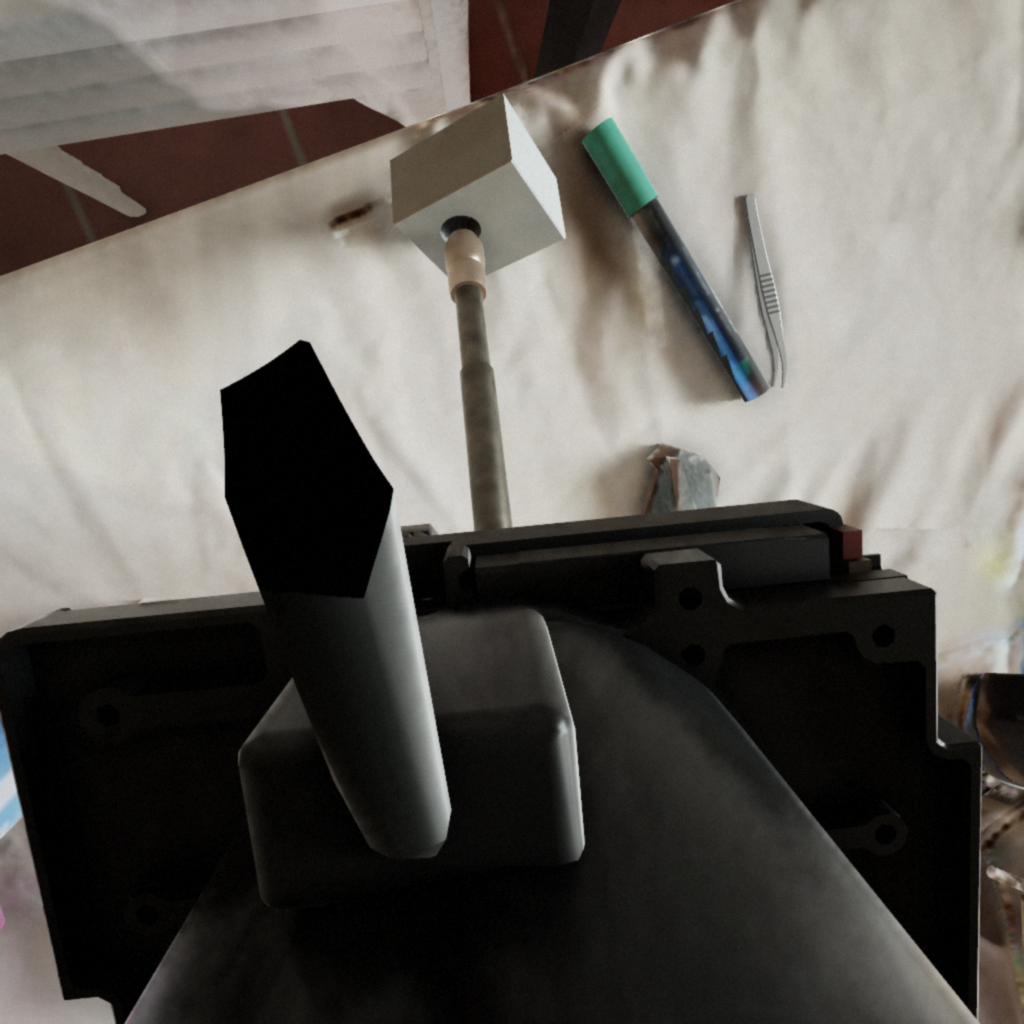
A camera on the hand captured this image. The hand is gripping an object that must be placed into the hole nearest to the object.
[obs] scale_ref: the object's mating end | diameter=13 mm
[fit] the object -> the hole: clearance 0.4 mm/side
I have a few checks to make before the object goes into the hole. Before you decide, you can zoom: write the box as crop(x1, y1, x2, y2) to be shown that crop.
crop(370, 180, 560, 370)
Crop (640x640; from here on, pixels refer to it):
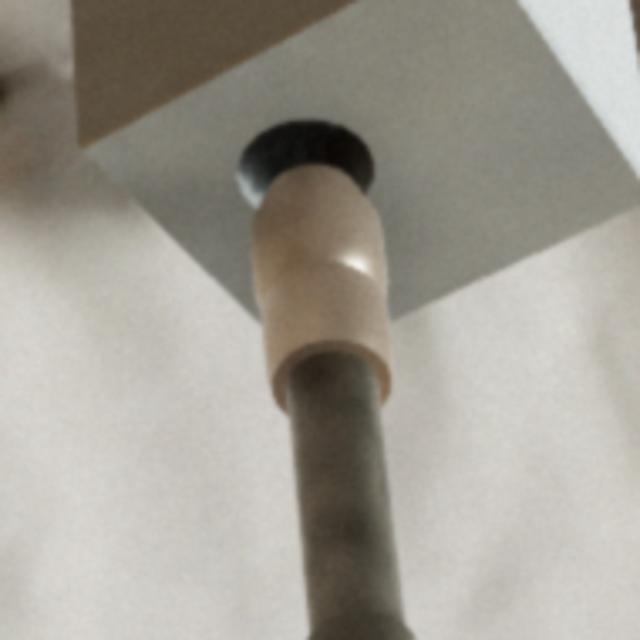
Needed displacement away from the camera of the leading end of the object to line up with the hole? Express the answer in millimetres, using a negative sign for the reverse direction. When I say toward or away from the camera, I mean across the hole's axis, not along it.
-0.3
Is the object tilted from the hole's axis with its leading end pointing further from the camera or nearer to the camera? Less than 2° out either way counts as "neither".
further
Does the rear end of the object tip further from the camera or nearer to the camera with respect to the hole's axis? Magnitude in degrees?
nearer, 7°
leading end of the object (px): (311, 197)
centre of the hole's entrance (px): (306, 172)
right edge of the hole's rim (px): (374, 166)
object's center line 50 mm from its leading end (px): (353, 583)
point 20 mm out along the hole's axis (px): (321, 332)
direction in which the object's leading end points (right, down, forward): [-0.11, -0.89, 0.45]
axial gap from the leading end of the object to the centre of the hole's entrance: 2.9 mm
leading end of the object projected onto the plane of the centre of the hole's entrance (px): (309, 174)
